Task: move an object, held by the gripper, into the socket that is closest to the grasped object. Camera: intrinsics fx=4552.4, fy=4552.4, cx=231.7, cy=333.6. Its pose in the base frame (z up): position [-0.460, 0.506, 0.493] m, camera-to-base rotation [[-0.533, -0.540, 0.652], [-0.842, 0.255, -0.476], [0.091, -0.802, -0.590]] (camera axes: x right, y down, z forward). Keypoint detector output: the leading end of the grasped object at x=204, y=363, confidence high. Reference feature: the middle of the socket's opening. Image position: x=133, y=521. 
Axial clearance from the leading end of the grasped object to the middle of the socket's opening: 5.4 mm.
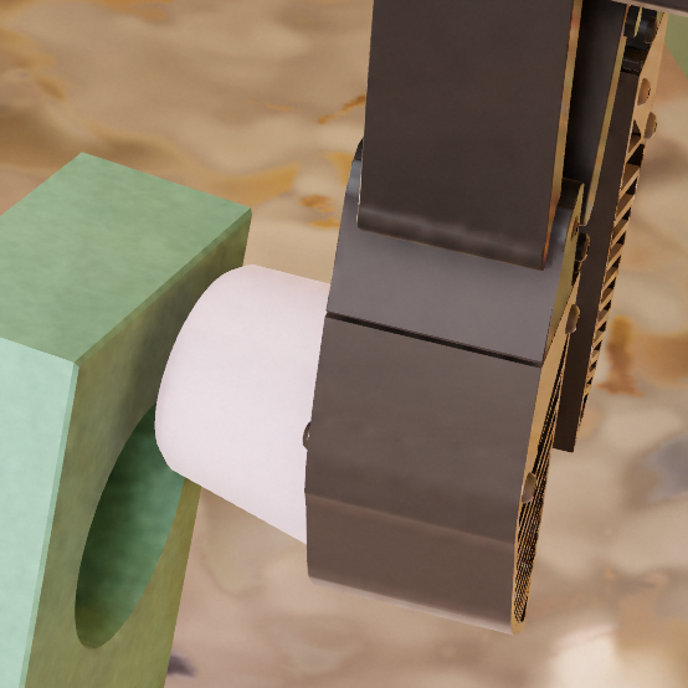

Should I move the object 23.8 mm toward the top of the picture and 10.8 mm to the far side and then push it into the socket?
No. That move goes the wrong way. Tilt the object's rear end 3 degrees toward the top of the picture and 4 degrees to the far side, pivoting on its leading end. Move the object 23.8 mm toward the bottom of the picture and 10.8 mm to the far side. Then slide it straight in.

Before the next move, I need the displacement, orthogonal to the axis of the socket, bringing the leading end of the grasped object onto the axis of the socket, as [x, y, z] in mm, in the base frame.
[-3.8, 5.7, -25.3]

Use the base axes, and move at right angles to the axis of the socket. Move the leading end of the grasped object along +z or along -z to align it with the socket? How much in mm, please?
25.3 mm -z

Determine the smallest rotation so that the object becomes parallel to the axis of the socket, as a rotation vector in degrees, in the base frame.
[0, 0, 5]

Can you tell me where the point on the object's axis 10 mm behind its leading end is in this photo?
x=268, y=389

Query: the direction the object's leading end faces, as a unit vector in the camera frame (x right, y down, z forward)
[-0.87, -0.34, 0.34]

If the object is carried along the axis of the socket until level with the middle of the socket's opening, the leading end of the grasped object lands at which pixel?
x=168, y=351

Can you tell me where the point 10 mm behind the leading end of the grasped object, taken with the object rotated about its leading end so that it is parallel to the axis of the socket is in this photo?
x=271, y=386
